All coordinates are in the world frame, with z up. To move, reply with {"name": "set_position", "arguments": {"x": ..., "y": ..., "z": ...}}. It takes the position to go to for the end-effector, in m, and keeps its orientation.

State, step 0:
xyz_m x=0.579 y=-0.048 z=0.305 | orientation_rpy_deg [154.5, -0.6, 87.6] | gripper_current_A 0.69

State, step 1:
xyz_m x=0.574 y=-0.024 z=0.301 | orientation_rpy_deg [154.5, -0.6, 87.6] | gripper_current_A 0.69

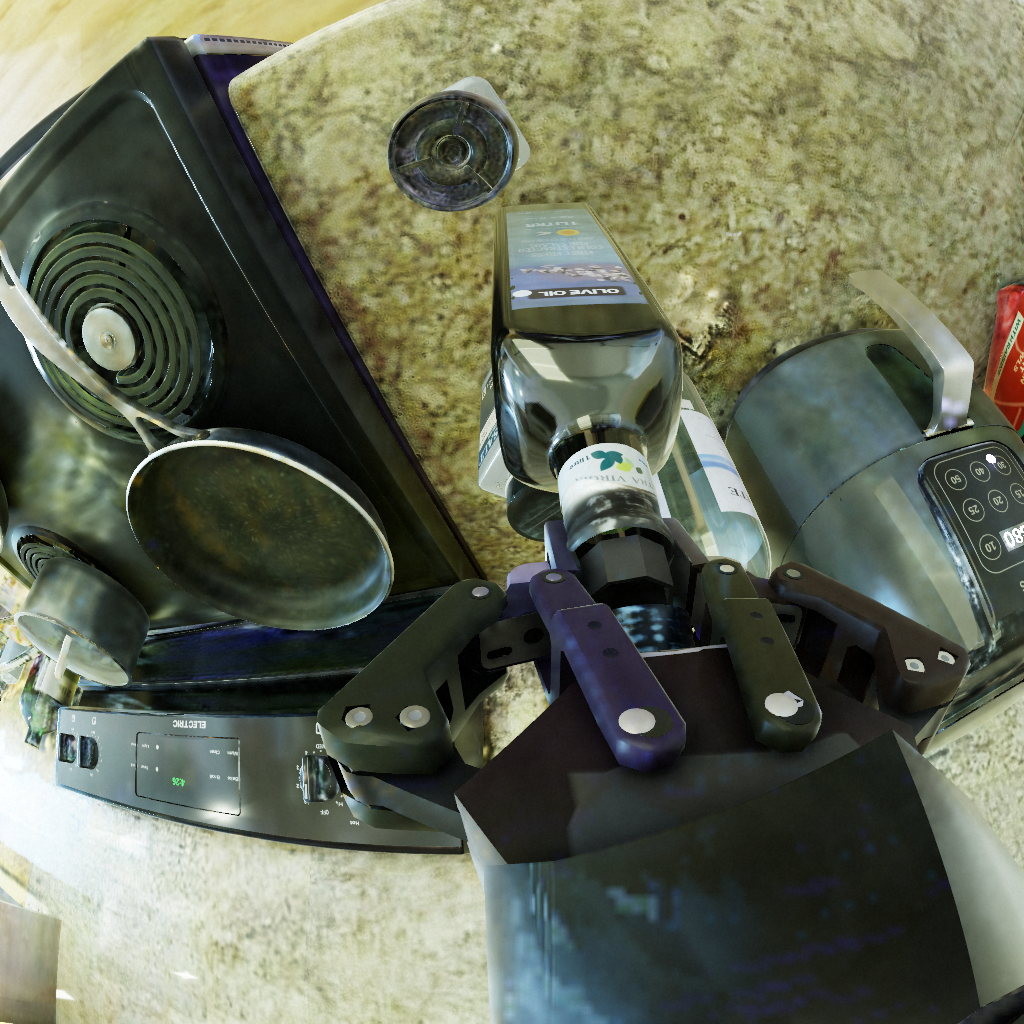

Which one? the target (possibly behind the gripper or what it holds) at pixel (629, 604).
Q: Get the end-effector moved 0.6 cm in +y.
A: {"name": "set_position", "arguments": {"x": 0.574, "y": -0.018, "z": 0.301}}
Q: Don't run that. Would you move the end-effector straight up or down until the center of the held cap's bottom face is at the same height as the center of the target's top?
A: {"name": "set_position", "arguments": {"x": 0.574, "y": -0.024, "z": 0.296}}
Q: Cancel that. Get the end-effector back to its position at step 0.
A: {"name": "set_position", "arguments": {"x": 0.579, "y": -0.048, "z": 0.305}}
